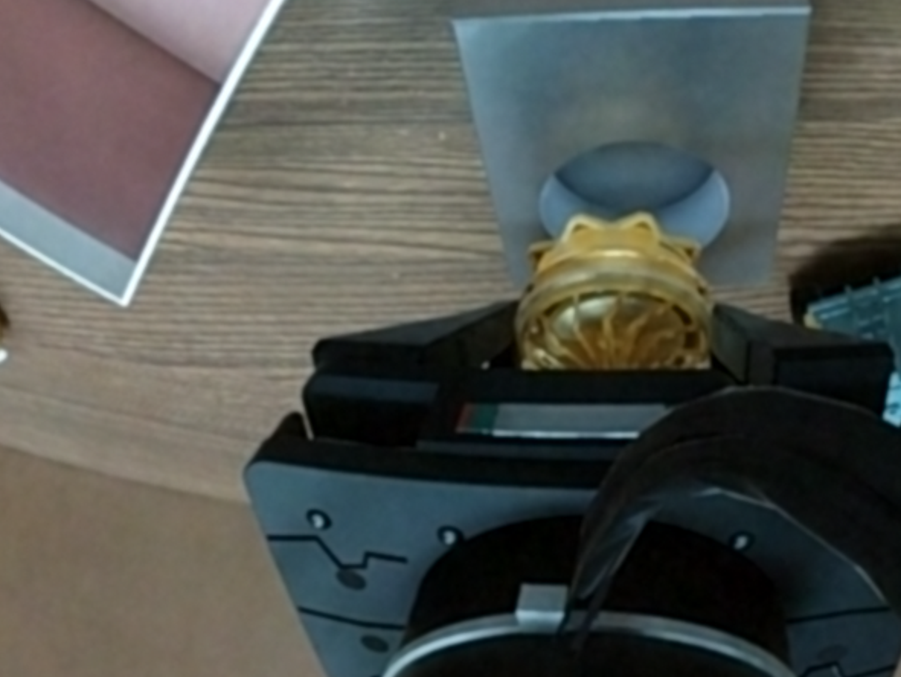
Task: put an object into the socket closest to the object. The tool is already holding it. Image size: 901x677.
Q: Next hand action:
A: Swing the object's back end 5° farther from the camera, pivoting on its leading end. Move the object 5.5 mm right and 9.7 mm closer to the camera. Then slide it straight in.
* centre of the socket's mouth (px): (634, 210)
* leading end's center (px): (615, 277)
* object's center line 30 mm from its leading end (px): (615, 366)
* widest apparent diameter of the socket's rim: 189 px
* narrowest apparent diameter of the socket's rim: 127 px
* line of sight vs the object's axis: 48°
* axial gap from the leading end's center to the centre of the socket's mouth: 16.0 mm
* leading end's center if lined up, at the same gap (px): (635, 255)
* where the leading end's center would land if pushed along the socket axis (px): (615, 232)
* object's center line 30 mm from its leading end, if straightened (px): (615, 371)
